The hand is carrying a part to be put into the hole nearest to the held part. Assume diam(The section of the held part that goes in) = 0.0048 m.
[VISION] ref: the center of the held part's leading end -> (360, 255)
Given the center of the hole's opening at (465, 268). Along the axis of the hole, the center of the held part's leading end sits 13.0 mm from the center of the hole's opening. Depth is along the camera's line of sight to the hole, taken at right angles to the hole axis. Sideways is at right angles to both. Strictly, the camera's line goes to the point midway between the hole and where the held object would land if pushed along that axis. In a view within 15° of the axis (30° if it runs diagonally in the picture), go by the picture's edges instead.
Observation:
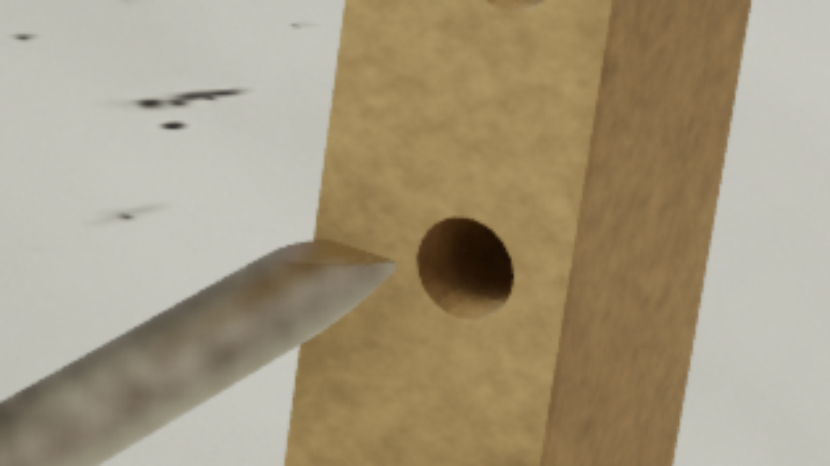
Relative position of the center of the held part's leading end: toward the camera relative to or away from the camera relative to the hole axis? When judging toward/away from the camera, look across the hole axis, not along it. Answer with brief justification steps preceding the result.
Leading end at (360, 255), hole at (465, 268)
Gap along the axis ≈ 13.0 mm
Pushed straight in, it lands at (471, 188)
Its miss has a component of 47.4 px toward the camera
Scale that way ≈ 15.67 px/mm
Offset = 47.4 / 15.67 = 3.0 mm
=> toward

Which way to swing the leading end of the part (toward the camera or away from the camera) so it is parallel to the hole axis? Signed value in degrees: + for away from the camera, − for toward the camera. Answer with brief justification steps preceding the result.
Leading end at (360, 255)
30 mm back along its center line: (57, 429)
If it were straight, that would be at (57, 434)
The difference has a component of 2.7 px toward the camera
At about 17.41 px/mm, that's 2.7 / 17.41 = 0.2 mm
Its rear end leans asin(0.2 / 30) = 0° that way
=> 0

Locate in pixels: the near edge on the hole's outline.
(504, 244)

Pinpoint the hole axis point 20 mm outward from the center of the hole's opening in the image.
(289, 378)

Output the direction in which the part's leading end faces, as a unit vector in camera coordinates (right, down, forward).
[0.38, -0.32, 0.87]

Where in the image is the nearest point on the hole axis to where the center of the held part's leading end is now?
(354, 338)
